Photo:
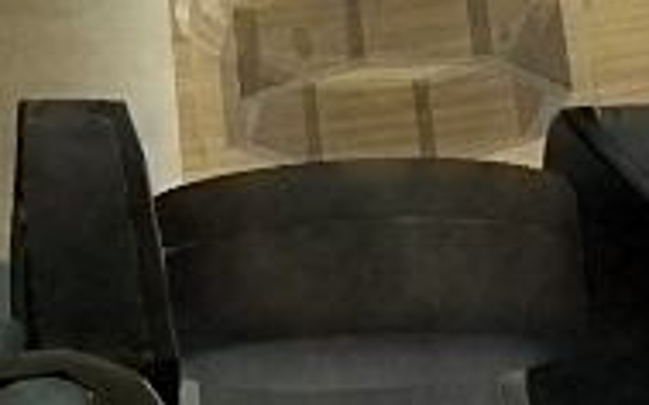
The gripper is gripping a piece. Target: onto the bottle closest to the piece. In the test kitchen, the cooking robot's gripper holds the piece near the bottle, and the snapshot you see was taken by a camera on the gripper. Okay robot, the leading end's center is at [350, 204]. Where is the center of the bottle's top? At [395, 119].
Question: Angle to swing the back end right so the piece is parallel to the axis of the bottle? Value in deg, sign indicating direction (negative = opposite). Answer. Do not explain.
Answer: +1
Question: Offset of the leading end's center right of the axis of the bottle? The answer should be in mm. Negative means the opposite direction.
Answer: -3
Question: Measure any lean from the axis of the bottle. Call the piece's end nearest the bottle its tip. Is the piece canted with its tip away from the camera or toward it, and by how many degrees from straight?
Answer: Tip toward the camera, 7°
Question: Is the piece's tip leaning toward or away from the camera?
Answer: It's leaning toward the camera.
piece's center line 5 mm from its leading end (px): [357, 286]
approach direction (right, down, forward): [-0.01, -0.90, 0.43]
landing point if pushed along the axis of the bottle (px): [342, 126]
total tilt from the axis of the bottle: 7 deg
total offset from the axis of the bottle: 3 mm
